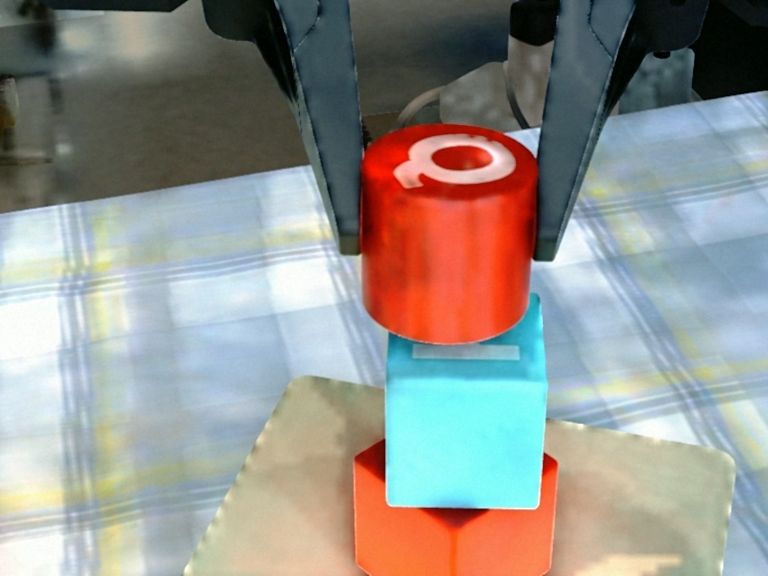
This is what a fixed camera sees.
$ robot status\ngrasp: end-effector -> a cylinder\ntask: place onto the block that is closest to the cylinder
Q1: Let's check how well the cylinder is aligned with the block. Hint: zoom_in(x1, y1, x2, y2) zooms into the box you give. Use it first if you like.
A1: zoom_in(240, 20, 640, 420)
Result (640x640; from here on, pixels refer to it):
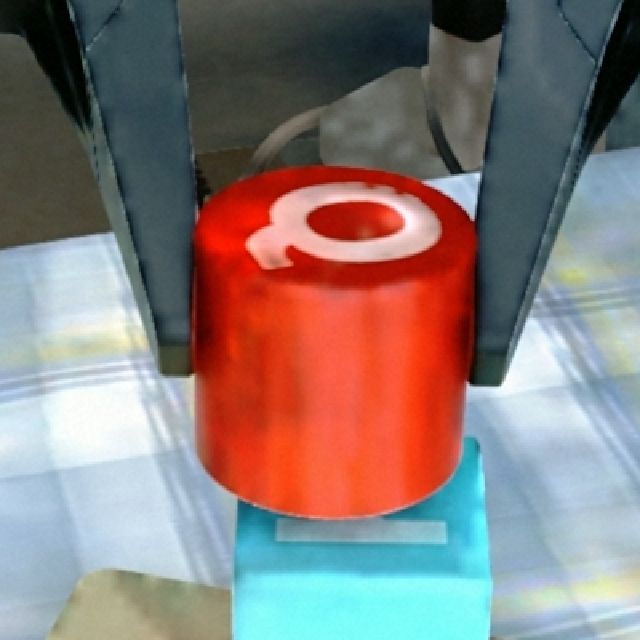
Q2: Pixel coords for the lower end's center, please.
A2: [327, 447]
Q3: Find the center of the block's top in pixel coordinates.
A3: [361, 503]
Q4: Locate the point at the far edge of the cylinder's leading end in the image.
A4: [329, 380]
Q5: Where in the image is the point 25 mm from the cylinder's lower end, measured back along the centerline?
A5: [334, 251]
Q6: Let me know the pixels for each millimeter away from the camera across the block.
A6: 5.2
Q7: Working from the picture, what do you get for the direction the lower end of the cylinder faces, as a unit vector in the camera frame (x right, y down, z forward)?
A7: [-0.01, 0.85, 0.52]
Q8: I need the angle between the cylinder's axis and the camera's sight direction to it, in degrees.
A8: 58°
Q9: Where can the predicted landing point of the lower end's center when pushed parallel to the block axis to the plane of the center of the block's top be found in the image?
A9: [326, 504]
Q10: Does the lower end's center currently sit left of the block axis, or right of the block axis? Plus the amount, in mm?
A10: left, 4 mm
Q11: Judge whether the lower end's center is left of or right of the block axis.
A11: left
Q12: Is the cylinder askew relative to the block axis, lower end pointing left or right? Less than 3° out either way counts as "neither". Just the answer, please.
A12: neither
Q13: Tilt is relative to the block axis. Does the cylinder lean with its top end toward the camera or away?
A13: away
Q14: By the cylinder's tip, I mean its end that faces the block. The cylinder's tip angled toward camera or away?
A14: toward
